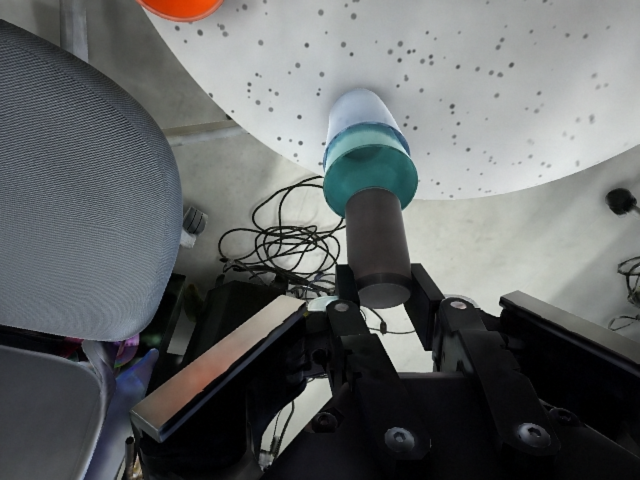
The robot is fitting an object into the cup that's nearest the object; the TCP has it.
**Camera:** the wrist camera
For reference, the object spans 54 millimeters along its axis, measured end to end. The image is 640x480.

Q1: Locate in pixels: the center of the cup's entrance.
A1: [370, 187]

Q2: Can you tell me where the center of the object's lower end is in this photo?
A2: [371, 202]

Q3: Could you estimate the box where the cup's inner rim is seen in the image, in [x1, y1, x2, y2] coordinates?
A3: [325, 146, 415, 222]

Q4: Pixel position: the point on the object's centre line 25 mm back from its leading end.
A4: [376, 242]

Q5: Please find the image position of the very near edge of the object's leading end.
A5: [368, 185]

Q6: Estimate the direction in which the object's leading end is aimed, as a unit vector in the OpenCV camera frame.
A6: [0.00, -0.80, 0.60]

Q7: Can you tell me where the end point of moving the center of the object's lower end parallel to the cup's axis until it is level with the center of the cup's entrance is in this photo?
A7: [370, 197]

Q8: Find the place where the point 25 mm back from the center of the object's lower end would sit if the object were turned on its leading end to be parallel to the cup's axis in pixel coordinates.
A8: [377, 233]

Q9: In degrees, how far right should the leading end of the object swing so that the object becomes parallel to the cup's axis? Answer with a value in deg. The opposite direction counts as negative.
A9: -3

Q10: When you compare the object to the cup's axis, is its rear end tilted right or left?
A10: Left

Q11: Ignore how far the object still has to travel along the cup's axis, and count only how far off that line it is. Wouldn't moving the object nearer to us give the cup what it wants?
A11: Yes

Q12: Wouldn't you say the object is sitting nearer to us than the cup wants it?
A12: No

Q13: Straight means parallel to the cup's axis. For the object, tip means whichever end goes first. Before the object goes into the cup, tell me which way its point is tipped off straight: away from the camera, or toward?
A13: Toward
